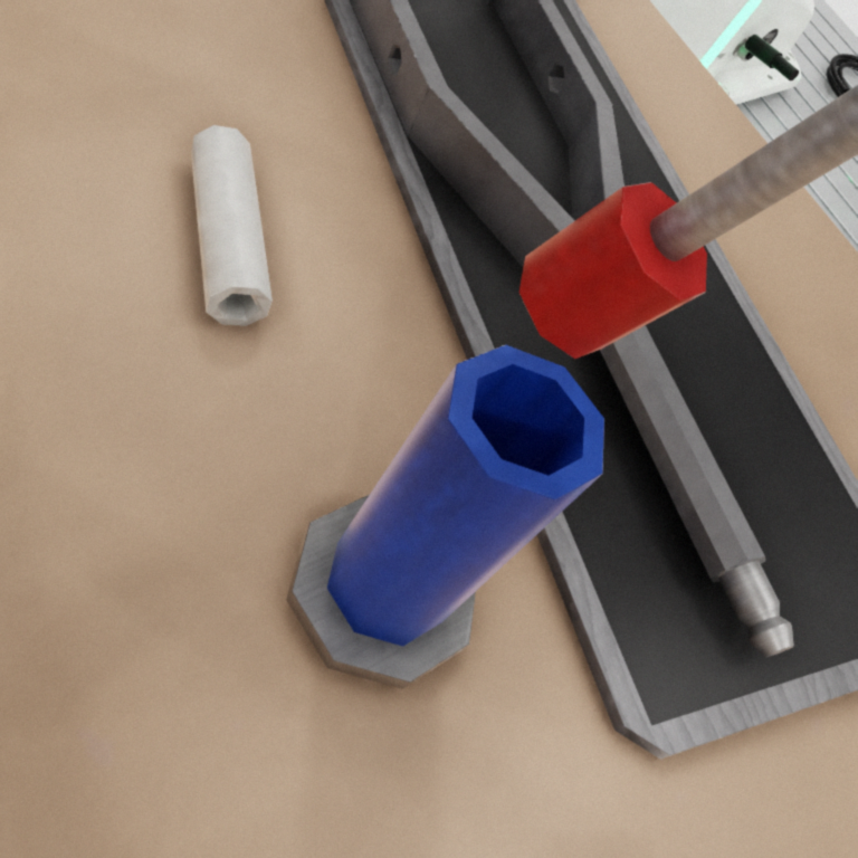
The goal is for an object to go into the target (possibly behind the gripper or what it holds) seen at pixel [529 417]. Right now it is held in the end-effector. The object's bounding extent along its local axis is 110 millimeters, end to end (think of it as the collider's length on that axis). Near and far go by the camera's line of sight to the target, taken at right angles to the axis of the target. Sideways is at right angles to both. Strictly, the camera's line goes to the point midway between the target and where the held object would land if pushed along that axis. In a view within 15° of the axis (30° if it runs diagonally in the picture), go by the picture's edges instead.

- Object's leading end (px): (562, 303)
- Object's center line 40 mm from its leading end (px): (785, 165)
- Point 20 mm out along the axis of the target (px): (585, 352)
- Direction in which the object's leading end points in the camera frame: [-0.59, 0.33, 0.74]
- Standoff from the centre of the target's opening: 22.6 mm
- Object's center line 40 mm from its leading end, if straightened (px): (716, 101)

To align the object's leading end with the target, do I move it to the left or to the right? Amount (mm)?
Right, 7.7 mm

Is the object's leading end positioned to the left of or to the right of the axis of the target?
Left

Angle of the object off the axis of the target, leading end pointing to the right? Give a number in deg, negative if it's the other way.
-17

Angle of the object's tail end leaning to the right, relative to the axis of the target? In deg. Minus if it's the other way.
+17

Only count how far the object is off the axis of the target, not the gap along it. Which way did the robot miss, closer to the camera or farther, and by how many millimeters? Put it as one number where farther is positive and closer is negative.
+2.7 mm
